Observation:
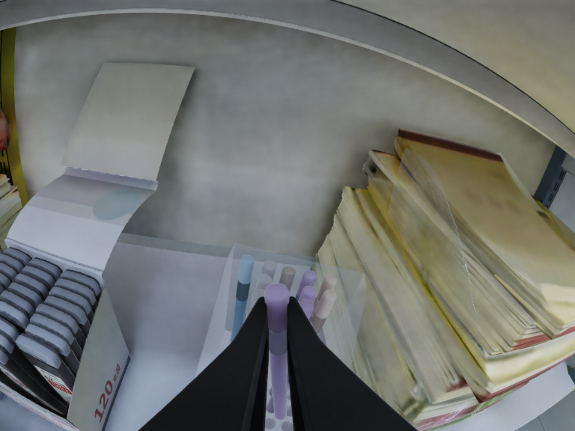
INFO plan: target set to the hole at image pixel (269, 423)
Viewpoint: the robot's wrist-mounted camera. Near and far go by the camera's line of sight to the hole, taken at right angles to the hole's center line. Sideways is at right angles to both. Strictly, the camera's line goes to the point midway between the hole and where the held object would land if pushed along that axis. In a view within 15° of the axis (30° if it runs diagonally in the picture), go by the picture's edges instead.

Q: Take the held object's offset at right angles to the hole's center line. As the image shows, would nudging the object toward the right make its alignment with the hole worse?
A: Yes
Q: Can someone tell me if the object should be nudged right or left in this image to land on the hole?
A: It should be nudged left.
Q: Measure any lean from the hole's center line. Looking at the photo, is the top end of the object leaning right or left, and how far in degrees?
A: Left, 9.7°
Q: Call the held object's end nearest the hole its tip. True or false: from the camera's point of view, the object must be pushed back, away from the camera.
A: False
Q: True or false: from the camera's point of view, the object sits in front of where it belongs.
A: False
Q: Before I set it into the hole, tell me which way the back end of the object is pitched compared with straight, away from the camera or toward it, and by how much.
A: Toward the camera by 6.3°
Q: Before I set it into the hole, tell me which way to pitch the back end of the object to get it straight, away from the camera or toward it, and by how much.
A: Away from the camera by 6.3°
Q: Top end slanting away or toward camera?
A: toward
